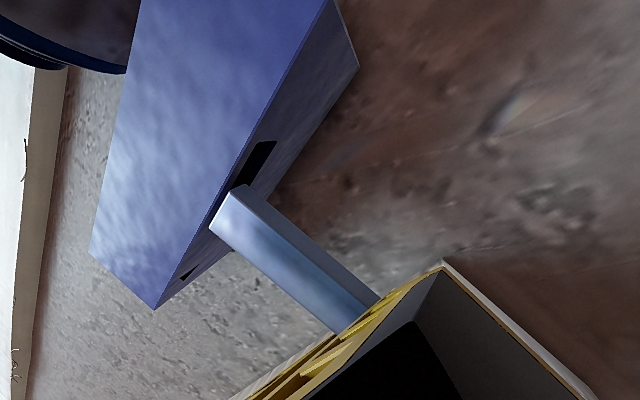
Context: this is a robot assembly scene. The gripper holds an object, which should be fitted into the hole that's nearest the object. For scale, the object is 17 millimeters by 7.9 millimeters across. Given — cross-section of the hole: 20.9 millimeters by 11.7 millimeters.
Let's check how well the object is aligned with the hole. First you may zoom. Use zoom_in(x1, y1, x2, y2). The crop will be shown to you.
zoom_in(80, 110, 370, 400)
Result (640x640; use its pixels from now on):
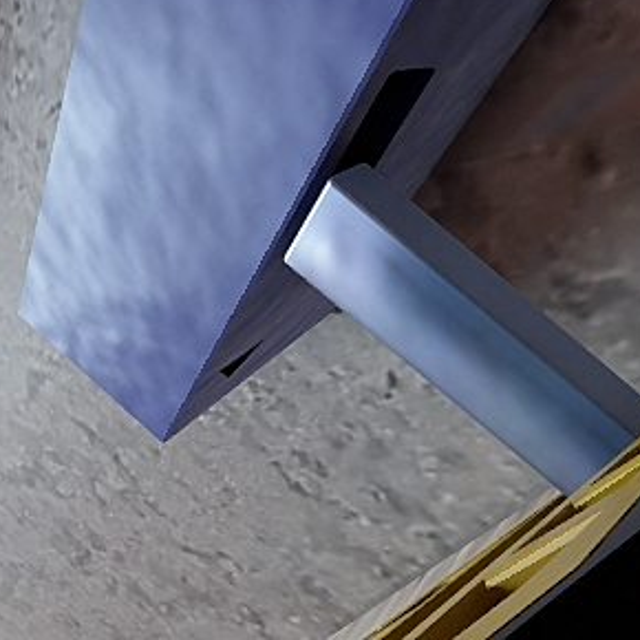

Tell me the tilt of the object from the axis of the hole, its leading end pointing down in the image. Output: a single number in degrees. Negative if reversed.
1

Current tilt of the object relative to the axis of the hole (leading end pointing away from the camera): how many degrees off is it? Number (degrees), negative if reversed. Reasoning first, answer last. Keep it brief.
Leading end at (322, 210)
50 mm back along its center line: (595, 438)
If it were straight, that would be at (593, 450)
The difference has a component of 5.6 px away from the camera
At about 3.26 px/mm, that's 5.6 / 3.26 = 1.7 mm
Its back end leans asin(1.7 / 50) = 2° that way, so its leading end points toward the camera
Answer: -2

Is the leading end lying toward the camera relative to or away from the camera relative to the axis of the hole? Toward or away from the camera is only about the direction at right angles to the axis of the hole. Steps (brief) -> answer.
Leading end at (322, 210), hole at (379, 129)
Gap along the axis ≈ 1.2 mm
Pushed straight in, it lands at (315, 204)
Its miss has a component of 8.2 px away from the camera
Scale that way ≈ 2.56 px/mm
Offset = 8.2 / 2.56 = 3.2 mm
Answer: Away
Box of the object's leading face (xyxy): [278, 158, 365, 261]
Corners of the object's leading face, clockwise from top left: (327, 175), (365, 158), (317, 237), (278, 261)
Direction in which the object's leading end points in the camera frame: [-0.76, -0.65, -0.02]
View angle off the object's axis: 74 degrees
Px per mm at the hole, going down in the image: 7.3
